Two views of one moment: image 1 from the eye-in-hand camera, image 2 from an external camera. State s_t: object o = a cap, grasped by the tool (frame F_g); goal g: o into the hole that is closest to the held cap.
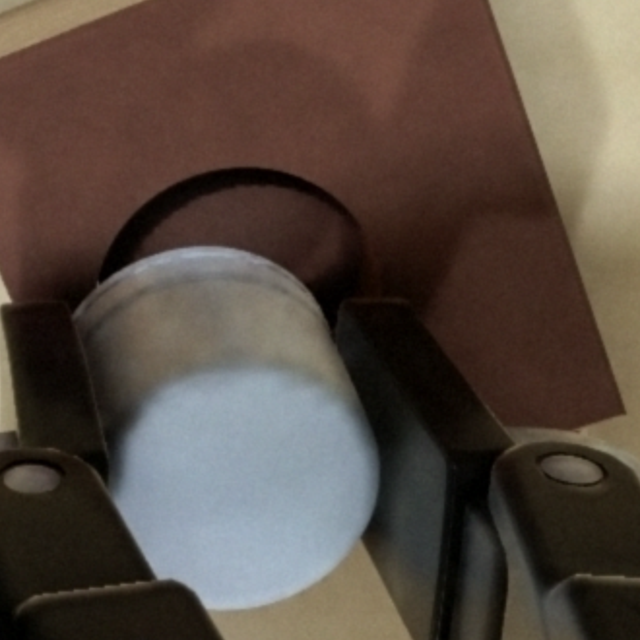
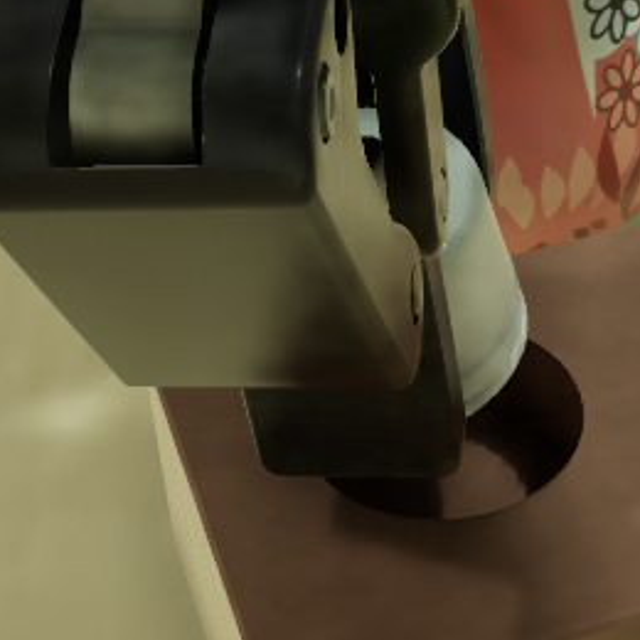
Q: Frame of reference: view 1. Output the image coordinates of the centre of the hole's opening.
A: [236, 300]
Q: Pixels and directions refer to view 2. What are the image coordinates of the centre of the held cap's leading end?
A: [392, 337]
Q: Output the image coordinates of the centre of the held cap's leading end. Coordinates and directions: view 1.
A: [190, 370]
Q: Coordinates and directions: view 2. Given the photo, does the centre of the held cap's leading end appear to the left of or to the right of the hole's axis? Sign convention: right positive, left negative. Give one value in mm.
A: -4.9
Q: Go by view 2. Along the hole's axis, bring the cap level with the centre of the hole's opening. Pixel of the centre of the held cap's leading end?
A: [396, 382]
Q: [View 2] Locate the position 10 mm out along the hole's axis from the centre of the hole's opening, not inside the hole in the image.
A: [437, 351]
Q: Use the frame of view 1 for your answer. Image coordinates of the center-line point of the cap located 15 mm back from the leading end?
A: [214, 441]
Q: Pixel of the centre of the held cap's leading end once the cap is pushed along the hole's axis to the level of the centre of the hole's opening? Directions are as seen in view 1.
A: [187, 347]
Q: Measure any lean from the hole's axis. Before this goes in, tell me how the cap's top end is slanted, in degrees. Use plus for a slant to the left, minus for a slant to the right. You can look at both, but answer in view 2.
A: +7°
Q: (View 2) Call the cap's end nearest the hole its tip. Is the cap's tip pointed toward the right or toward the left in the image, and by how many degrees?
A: Toward the right, 7°
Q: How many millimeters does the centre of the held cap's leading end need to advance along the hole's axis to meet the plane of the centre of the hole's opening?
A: 6.9 mm
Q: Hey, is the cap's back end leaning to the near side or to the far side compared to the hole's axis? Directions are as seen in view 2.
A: near side
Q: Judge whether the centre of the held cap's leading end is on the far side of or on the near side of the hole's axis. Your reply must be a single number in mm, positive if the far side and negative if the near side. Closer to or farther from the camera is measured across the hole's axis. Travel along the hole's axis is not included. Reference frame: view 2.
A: 6.3
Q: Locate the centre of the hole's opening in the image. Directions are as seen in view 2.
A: [442, 416]
